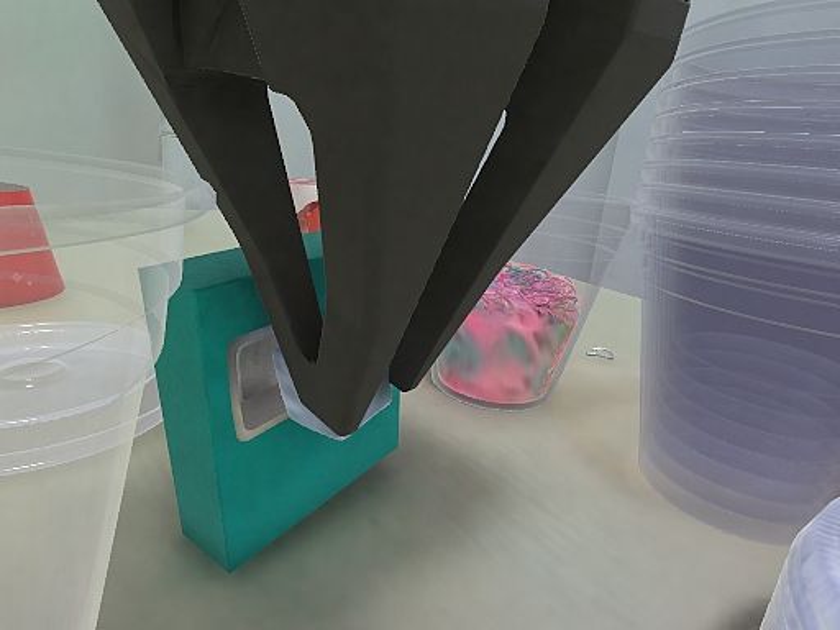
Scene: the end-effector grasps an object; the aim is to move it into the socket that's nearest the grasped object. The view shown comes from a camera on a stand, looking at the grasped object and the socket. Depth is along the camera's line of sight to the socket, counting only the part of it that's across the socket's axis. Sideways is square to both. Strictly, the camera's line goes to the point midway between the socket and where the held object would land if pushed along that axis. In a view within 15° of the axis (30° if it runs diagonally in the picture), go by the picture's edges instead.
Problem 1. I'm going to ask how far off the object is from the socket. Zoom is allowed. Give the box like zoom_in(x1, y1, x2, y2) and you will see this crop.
zoom_in(160, 240, 380, 460)
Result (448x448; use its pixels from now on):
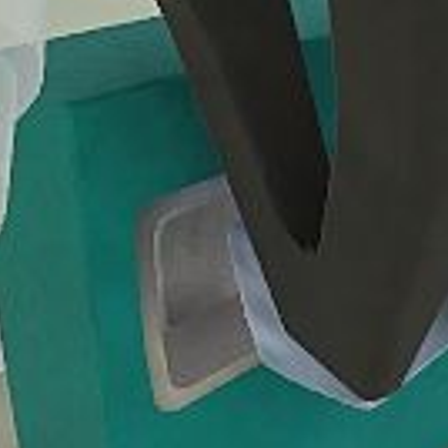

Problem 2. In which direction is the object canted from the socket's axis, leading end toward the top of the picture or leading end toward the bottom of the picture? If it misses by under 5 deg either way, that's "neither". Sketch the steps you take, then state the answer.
Leading end at (299, 256)
10 mm back along its center line: (363, 281)
If it were straight, that would be at (365, 285)
The difference has a component of 2.7 px toward the top of the picture
At about 9.66 px/mm, that's 2.7 / 9.66 = 0.3 mm
Its tail end leans asin(0.3 / 10) = 2° that way, so its leading end points toward the bottom of the picture
Answer: neither

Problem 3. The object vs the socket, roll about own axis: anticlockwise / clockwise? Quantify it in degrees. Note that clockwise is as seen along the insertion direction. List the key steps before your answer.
Across its leading end, its midline runs from (286, 185) to (312, 323)
Matched to the socket, that would run from (293, 182) to (306, 327)
So it's rolled about 7° anticlockwise
Answer: 7 deg anticlockwise

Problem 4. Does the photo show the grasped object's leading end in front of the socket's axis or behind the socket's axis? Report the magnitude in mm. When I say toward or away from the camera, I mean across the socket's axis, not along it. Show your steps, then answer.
Leading end at (299, 256), socket at (243, 273)
Gap along the axis ≈ 2.6 mm
Pushed straight in, it lands at (284, 249)
Its miss has a component of 25.4 px away from the viewer
Scale that way ≈ 6.38 px/mm
Offset = 25.4 / 6.38 = 4.0 mm
Answer: 4.0 mm behind

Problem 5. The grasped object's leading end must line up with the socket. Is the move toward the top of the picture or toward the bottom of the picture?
down

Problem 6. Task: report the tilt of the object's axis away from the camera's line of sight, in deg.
45

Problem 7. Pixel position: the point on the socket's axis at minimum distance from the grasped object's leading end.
(259, 281)
